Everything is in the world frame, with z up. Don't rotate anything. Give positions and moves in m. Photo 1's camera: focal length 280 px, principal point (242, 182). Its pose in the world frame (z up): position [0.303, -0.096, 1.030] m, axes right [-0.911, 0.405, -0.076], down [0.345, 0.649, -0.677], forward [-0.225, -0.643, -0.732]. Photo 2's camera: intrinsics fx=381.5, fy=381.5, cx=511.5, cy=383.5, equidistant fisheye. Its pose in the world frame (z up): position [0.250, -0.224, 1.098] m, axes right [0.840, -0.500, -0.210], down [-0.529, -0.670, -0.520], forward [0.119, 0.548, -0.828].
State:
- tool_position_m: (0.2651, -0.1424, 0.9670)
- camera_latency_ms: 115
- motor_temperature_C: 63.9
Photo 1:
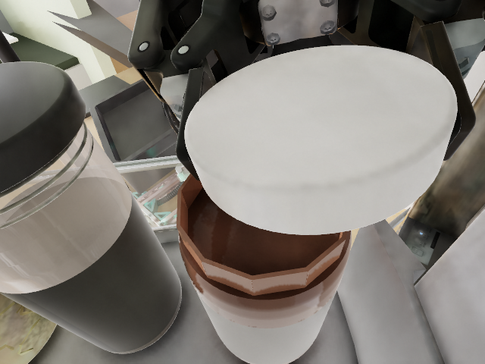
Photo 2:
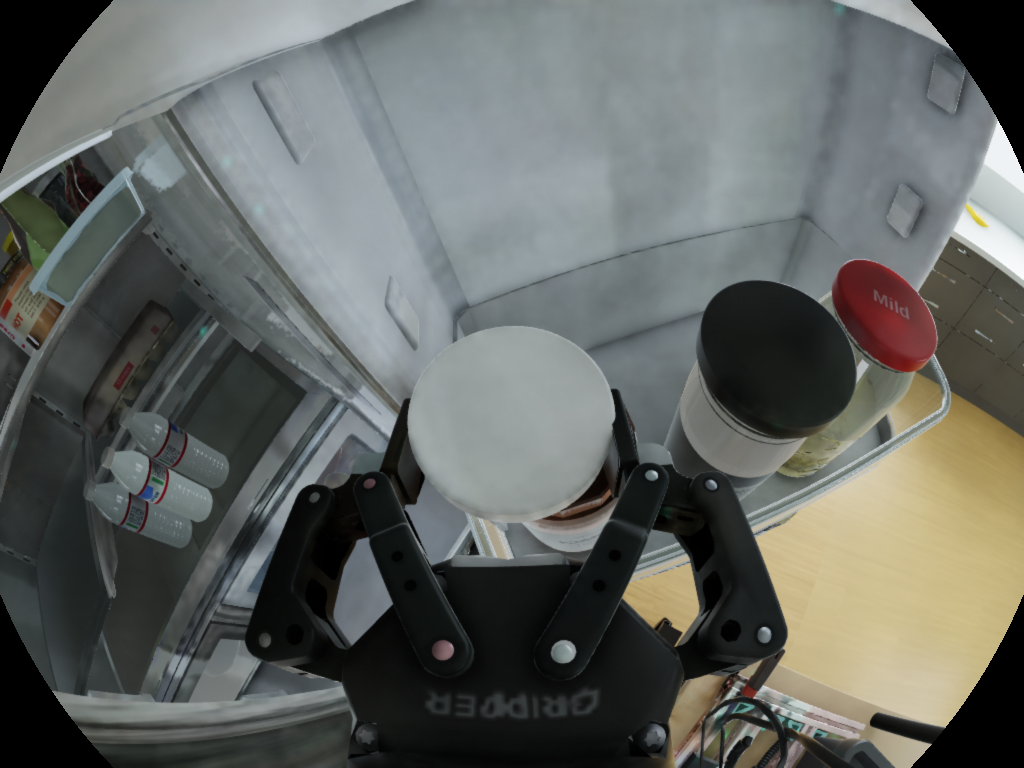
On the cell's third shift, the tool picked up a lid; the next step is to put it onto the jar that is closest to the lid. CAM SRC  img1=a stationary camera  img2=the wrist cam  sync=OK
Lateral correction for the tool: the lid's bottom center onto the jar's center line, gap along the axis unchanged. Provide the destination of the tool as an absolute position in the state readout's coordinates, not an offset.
(0.2808, -0.1461, 0.9670)
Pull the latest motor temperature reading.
63.9 C
